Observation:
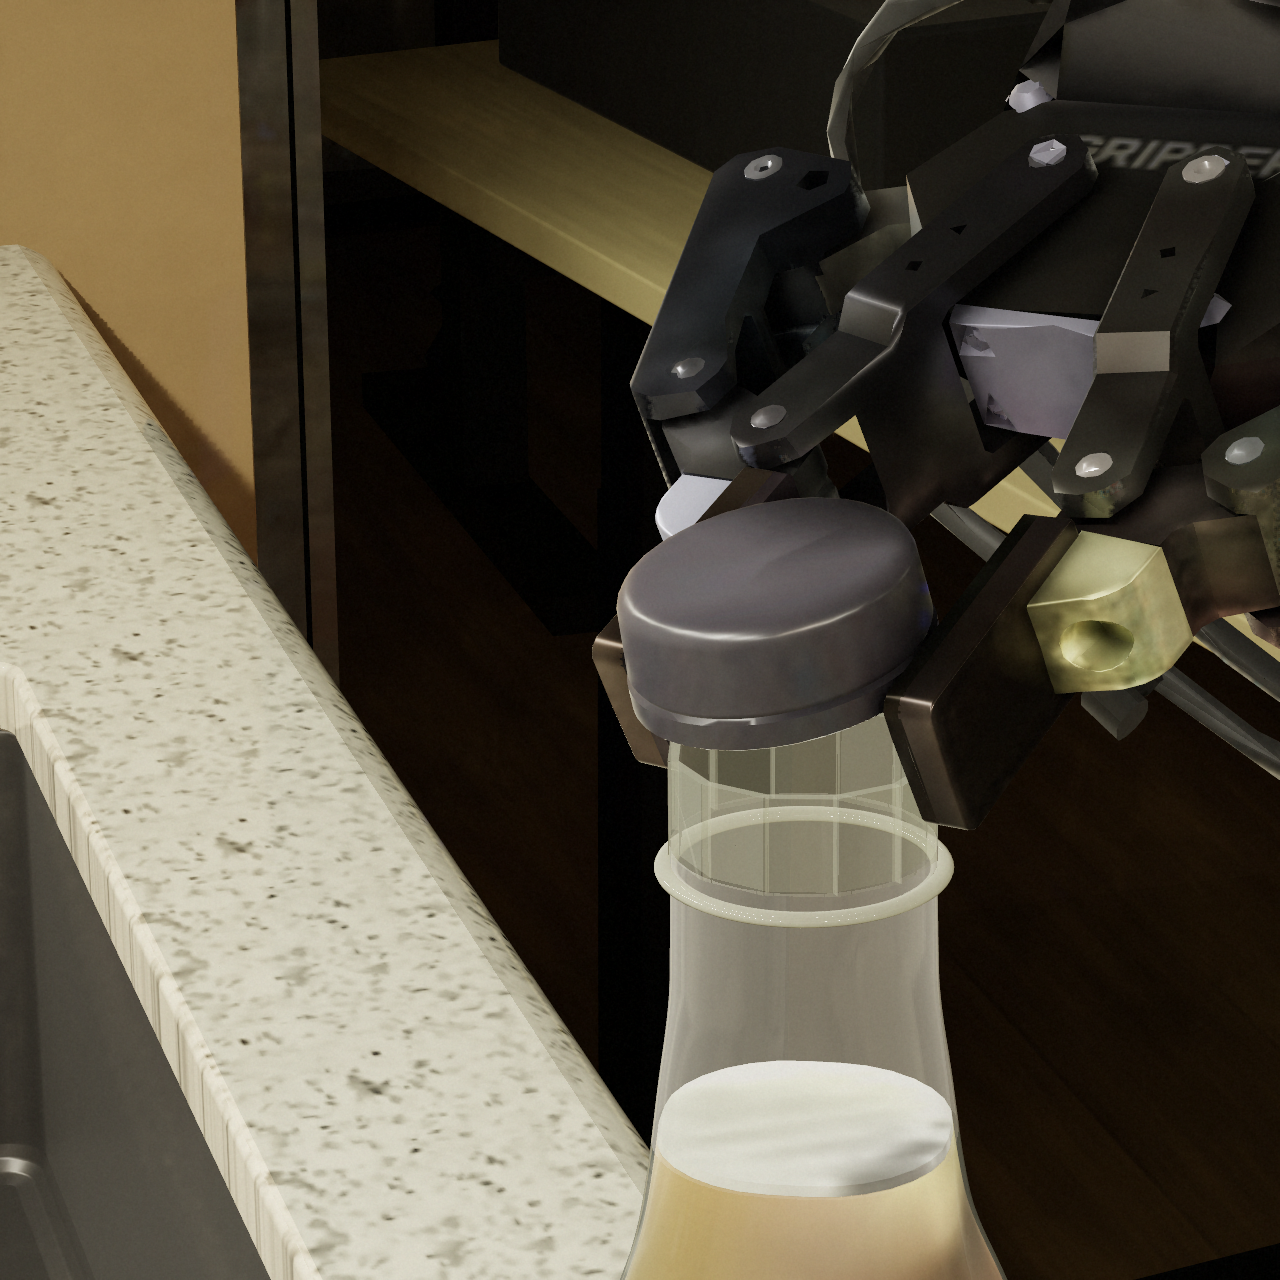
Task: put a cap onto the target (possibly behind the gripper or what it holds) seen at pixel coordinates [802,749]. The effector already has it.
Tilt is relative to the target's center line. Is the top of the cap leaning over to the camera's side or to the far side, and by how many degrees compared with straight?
To the camera's side, 7 degrees.
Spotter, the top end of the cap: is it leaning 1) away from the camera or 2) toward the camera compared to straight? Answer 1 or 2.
2
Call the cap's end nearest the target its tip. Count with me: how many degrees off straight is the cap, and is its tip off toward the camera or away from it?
7 degrees, away from the camera.
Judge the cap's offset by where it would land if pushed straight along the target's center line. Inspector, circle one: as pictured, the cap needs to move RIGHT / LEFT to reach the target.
Right
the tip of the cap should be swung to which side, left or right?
left
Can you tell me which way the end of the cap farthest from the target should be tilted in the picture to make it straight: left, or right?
Right
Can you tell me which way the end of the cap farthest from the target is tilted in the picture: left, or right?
Left
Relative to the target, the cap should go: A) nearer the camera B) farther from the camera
A
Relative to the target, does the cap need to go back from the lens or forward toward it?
Forward toward the lens, 1.2 mm.
